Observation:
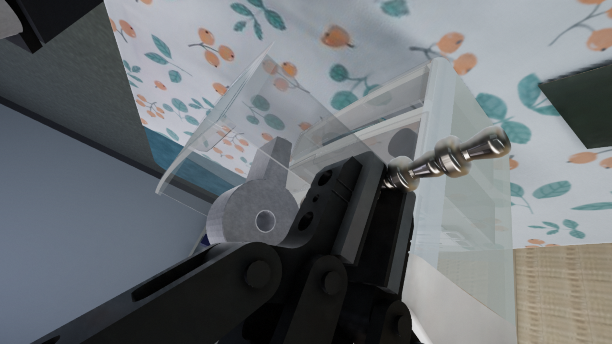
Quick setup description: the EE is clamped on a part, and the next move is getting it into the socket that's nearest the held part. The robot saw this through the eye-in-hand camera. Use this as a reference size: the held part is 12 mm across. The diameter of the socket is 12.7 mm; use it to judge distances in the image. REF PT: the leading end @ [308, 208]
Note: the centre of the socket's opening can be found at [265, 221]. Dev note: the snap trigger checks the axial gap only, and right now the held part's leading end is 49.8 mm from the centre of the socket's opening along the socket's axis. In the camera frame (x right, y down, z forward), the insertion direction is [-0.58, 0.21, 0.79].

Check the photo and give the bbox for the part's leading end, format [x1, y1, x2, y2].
[298, 195, 318, 220]
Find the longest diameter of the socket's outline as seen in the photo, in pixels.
21
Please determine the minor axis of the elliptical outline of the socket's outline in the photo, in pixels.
18
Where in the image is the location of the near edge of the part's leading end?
[298, 209]
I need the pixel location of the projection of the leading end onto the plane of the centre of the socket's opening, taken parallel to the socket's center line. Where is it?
[261, 215]
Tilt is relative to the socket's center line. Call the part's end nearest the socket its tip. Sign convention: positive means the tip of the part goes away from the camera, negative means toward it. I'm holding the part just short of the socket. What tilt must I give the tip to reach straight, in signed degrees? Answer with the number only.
4
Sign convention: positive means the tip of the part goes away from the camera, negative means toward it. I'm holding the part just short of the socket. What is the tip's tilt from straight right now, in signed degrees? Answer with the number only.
-4
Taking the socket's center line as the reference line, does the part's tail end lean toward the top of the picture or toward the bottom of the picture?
up
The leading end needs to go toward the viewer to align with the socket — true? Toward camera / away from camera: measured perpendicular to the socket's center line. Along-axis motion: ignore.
no
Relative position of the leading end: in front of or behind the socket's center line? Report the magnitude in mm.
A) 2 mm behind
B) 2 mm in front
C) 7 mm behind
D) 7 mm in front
B
